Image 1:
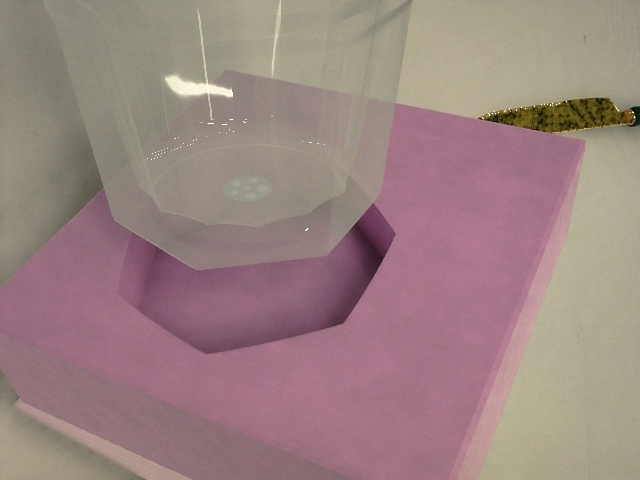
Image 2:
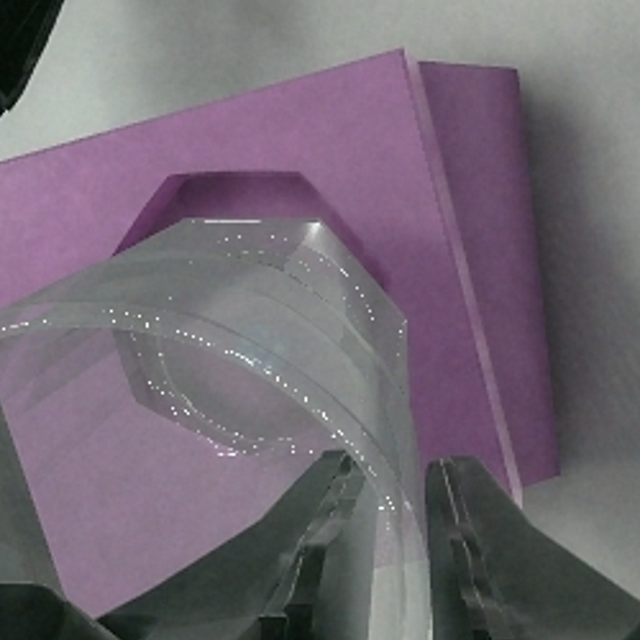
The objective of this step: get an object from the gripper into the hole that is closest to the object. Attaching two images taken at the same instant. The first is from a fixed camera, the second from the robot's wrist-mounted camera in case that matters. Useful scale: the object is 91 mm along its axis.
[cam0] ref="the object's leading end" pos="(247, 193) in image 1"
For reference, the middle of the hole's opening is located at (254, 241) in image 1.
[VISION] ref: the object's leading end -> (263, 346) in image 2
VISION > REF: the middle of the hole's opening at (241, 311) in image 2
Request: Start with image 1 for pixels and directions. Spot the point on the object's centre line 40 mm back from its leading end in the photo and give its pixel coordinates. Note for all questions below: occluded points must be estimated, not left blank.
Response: (238, 39)
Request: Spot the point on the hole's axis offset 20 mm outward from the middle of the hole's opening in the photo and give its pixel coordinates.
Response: (241, 179)
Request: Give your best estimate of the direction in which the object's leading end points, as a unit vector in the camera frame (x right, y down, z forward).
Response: [-0.01, 0.81, 0.58]
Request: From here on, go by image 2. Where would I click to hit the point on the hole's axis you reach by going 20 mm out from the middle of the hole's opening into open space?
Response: (216, 327)
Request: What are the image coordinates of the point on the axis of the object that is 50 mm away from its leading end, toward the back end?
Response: (203, 452)
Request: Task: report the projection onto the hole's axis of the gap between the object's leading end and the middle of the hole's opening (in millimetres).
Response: 8 mm
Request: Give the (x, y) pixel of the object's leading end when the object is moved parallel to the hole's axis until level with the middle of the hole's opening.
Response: (272, 339)
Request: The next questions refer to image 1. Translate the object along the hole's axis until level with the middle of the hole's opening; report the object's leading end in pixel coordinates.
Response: (252, 215)
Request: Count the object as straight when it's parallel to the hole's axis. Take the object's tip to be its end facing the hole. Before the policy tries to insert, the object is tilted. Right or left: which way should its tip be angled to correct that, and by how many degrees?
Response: Right, 7 degrees
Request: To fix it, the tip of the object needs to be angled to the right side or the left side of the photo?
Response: It needs to be angled to the right side.
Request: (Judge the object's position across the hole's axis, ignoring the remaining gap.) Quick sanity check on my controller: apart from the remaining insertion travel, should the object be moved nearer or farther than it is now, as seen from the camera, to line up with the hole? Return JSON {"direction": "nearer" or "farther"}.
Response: {"direction": "nearer"}
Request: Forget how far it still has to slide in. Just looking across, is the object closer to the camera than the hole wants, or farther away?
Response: farther away
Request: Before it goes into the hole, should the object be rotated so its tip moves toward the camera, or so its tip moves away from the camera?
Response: It should be rotated so its tip moves away from the camera.
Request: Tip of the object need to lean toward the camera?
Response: No
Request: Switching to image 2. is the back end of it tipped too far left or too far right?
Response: right
